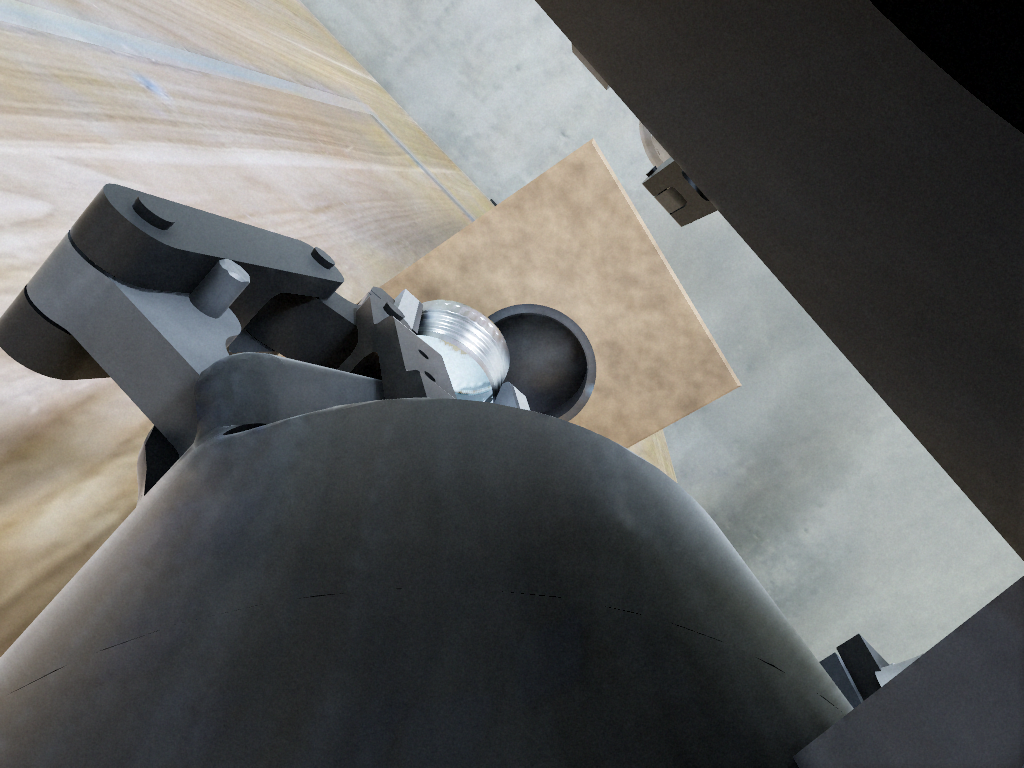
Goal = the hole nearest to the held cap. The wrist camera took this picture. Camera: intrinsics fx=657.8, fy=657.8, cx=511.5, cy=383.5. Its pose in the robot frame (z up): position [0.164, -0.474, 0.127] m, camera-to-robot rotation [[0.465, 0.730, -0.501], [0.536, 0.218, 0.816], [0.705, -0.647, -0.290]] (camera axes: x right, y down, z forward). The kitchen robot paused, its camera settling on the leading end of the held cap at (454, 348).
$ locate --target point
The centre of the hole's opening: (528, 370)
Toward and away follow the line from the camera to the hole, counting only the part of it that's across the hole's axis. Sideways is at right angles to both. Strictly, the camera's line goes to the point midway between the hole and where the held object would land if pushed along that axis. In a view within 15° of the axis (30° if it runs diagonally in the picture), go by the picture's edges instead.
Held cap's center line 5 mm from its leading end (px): (449, 358)
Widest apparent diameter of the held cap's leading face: 117 px
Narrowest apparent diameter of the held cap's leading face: 86 px
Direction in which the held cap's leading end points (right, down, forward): [0.26, -0.63, 0.73]
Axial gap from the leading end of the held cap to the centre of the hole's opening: 0.0073 m
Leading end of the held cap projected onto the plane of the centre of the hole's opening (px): (458, 342)
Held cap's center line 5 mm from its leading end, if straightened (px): (451, 352)
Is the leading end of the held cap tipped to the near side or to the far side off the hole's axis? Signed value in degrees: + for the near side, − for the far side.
24
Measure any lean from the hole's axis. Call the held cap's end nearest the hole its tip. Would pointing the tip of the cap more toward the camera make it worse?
Yes
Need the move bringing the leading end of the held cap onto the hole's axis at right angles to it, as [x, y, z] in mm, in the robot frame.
[16.3, 13.9, 9.6]
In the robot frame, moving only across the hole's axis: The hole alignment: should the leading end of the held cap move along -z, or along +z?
+z
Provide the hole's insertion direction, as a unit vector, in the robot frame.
[-0.65, 0.76, 0.00]
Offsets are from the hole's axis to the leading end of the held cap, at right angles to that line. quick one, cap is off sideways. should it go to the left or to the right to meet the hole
to the right
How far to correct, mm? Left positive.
-23.4 mm
